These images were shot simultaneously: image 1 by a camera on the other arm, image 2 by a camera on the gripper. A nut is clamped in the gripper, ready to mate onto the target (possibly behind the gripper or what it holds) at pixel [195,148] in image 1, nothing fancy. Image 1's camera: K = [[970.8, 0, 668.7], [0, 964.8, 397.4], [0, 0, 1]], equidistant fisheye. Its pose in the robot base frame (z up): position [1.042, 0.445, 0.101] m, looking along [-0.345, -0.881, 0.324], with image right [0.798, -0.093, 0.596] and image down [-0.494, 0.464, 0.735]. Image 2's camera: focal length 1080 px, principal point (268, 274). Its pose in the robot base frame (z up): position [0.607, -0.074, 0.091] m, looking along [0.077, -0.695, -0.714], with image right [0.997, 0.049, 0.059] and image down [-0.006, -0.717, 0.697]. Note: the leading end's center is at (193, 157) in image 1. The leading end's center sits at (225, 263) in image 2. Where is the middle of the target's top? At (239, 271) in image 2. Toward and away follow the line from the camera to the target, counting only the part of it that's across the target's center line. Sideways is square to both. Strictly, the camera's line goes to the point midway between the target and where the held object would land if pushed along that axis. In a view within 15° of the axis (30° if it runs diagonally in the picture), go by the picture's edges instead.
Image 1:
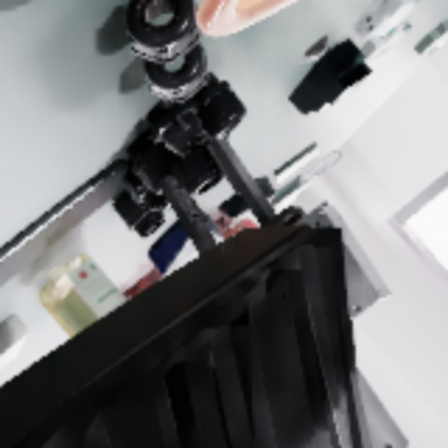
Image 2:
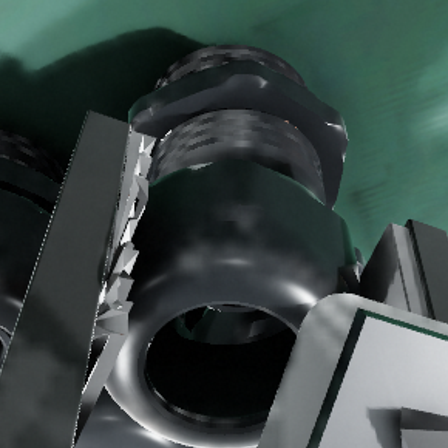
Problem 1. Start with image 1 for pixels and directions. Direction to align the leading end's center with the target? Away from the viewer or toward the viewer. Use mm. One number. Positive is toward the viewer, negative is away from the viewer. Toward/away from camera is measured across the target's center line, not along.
-4

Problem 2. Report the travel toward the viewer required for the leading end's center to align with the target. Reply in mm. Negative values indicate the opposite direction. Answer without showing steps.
-4

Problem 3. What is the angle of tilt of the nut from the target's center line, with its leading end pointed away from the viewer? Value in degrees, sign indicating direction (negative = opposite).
6

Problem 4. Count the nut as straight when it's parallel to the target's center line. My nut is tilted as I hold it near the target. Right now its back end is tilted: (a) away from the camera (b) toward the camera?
b

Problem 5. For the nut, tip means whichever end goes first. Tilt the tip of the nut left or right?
Left

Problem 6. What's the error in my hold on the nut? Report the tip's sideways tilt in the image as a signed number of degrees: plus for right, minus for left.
6°
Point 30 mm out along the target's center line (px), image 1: (218, 176)
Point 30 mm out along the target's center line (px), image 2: (247, 411)
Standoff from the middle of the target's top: 5 mm
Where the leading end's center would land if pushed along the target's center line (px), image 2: (224, 241)
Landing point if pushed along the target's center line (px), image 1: (189, 152)

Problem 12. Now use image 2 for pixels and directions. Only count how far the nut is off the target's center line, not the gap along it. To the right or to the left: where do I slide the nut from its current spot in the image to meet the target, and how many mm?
To the right, 2 mm

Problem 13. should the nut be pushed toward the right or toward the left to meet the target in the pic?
toward the right
